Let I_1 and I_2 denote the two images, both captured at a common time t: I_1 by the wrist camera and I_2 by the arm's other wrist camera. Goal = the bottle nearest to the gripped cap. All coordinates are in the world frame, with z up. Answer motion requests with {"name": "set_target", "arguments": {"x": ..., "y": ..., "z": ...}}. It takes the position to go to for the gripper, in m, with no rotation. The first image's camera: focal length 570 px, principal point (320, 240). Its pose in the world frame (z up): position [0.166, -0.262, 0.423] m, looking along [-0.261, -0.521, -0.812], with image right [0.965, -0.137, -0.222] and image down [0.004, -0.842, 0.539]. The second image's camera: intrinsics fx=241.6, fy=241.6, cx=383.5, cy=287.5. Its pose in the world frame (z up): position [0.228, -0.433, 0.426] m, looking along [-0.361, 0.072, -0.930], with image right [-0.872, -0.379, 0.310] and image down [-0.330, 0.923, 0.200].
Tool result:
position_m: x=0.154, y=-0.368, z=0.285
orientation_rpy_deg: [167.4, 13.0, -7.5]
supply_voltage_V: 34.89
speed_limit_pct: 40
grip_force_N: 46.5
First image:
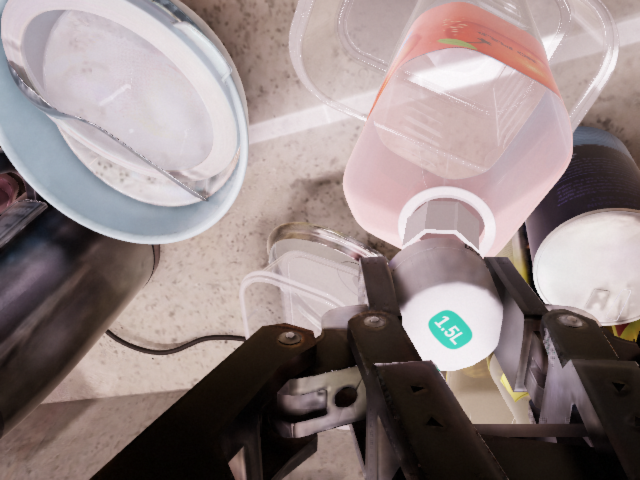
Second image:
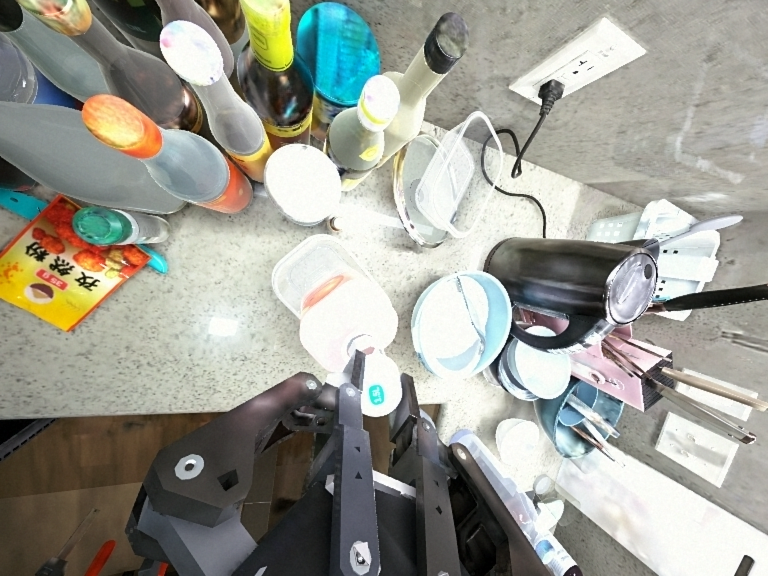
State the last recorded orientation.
[167.4, 13.0, -7.5]
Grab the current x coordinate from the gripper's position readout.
0.154 m
